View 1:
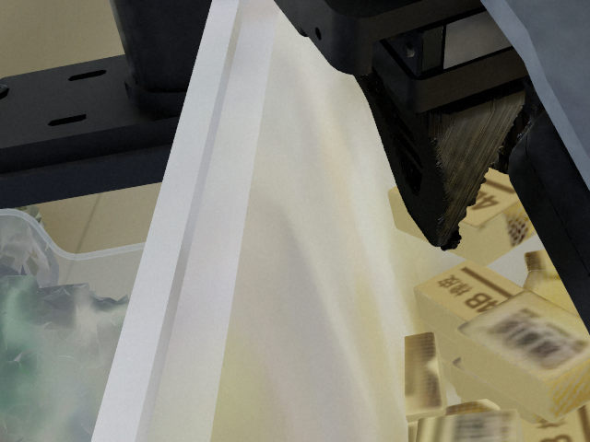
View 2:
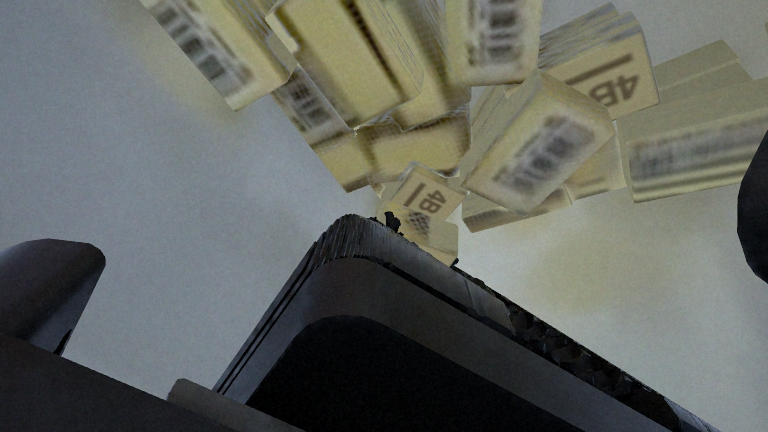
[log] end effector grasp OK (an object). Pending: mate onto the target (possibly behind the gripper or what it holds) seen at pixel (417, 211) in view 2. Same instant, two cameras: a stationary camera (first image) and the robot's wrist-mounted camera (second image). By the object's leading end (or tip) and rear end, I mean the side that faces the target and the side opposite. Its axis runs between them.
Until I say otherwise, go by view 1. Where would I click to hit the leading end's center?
(471,228)

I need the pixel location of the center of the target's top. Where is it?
(473,291)

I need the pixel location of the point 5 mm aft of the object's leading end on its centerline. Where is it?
(467,210)

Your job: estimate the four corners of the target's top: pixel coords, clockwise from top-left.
(410,286), (471,255), (540,295), (476,329)

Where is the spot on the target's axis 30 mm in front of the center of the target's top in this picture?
(451,182)

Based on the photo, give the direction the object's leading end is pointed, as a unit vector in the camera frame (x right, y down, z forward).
[0.23, 0.85, 0.48]

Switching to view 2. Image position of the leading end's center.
(400,247)

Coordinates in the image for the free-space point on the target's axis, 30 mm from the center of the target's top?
(407,291)

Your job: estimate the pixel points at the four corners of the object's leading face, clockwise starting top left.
(384,197), (460,224), (413,288), (348,268)

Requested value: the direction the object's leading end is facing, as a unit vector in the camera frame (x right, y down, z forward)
[0.13, -0.70, 0.71]

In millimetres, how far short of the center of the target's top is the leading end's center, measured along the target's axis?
15.5 mm

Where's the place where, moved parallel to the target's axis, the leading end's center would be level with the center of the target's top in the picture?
(406,209)

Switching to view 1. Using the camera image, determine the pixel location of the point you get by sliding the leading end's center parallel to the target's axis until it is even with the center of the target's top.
(482,283)

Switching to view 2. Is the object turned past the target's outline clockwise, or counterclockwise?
counterclockwise

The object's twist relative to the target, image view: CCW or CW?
CCW

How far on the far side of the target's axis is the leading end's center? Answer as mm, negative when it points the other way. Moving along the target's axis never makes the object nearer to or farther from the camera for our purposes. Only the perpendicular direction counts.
-0.2

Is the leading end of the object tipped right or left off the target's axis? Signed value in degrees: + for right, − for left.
-1

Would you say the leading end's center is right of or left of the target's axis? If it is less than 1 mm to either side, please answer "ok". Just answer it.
Left
